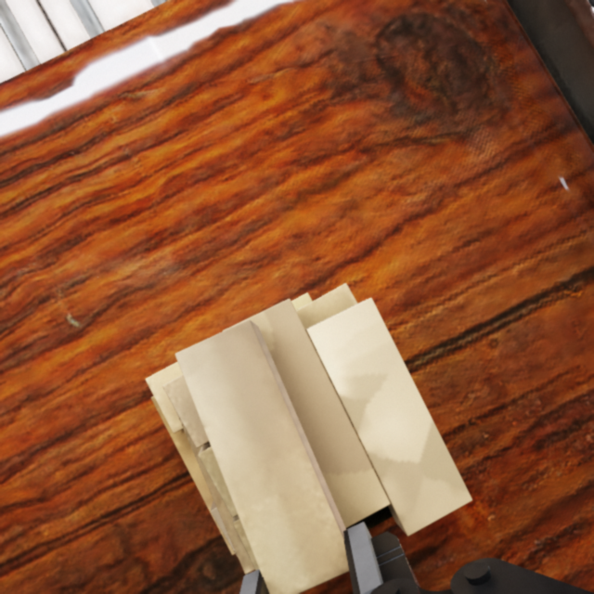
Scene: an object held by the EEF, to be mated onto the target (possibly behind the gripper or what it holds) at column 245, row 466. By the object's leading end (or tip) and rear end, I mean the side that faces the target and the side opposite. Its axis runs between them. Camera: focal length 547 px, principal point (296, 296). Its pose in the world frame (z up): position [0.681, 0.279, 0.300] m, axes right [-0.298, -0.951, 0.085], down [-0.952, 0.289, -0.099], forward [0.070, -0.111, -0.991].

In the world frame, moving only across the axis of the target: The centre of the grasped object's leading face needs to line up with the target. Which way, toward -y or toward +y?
+y
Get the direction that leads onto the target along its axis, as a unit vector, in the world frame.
[0.00, 0.00, -1.00]
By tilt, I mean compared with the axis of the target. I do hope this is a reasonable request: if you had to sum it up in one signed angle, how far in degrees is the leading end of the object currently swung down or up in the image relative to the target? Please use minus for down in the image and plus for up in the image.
-5°
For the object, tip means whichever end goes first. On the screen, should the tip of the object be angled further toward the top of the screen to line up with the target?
Yes
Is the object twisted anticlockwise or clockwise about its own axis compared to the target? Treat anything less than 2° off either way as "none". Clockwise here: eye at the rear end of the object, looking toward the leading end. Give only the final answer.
none
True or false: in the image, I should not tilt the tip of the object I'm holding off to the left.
False
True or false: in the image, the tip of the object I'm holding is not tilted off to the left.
True
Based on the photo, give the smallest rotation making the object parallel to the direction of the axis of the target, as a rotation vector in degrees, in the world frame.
[9, -8, 0]
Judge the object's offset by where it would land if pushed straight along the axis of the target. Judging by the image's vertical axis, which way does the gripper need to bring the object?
Down
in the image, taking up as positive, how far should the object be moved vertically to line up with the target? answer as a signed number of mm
-9.0 mm
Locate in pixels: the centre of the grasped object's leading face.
(268, 450)
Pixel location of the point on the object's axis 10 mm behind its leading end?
(263, 453)
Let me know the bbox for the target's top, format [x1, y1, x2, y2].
[196, 416, 294, 517]
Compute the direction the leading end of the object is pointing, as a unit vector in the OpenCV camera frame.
[0.10, 0.18, 0.98]
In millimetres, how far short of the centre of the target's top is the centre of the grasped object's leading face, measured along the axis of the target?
Hard to tell when looking along the axis: about 5 to 26 mm. A side view would settle it.
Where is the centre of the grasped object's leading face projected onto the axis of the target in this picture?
(245, 481)
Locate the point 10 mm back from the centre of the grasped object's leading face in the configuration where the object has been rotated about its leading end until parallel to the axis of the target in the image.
(270, 456)
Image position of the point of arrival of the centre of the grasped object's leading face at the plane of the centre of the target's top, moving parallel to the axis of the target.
(266, 439)
